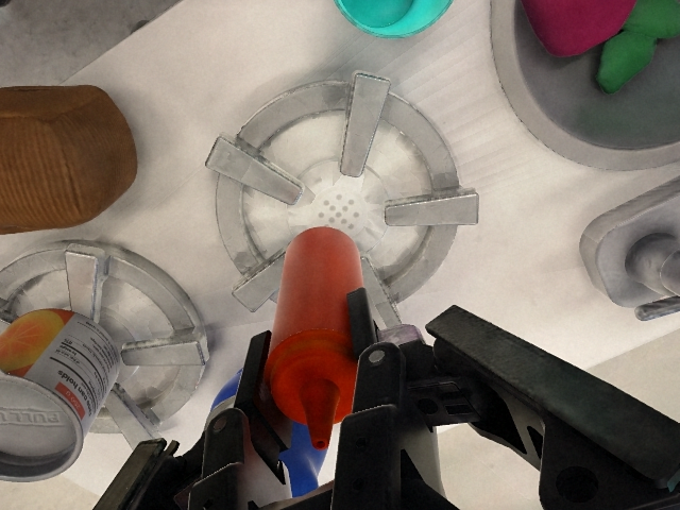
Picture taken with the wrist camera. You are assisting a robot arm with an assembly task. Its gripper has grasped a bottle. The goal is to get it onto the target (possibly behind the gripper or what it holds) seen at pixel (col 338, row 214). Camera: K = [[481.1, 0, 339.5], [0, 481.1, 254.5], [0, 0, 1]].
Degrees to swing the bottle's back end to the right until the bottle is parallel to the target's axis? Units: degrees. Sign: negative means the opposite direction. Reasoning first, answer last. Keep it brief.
Leading end at x=322, y=260
50 mm back along its center line: x=321, y=317
If it were straight, that would be at x=320, y=314
The difference has a component of 0.8 px to the right
At about 2.65 px/mm, that's 0.8 / 2.65 = 0.3 mm
Its back end leans asin(0.3 / 50) = 0° that way
Answer: 0

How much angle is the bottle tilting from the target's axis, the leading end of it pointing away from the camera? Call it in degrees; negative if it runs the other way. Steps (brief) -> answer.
Leading end at x=322, y=260
50 mm back along its center line: x=321, y=317
If it were straight, that would be at x=320, y=314
The difference has a component of 3.3 px further from the camera
At about 2.31 px/mm, that's 3.3 / 2.31 = 1.4 mm
Its back end leans asin(1.4 / 50) = 2° that way, so its leading end points nearer to the camera
Answer: -2

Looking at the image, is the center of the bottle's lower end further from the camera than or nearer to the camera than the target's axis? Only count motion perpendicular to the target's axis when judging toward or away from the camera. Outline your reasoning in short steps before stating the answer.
Leading end at x=322, y=260, target at x=338, y=214
Gap along the axis ≈ 34.2 mm
Pushed straight on, it lands at x=323, y=235
Its miss has a component of 20.9 px further from the camera
Scale that way ≈ 1.77 px/mm
Offset = 20.9 / 1.77 = 11.8 mm
Answer: further

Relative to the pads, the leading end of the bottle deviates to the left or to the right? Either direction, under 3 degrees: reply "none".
none
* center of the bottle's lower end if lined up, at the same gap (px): x=339, y=237
